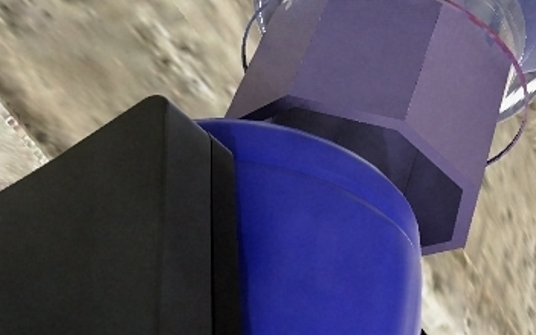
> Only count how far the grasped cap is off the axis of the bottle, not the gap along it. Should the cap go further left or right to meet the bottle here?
right
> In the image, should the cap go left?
No
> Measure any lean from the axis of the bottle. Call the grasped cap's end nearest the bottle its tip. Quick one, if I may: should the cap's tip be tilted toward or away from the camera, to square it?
Toward
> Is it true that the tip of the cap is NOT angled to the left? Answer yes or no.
no
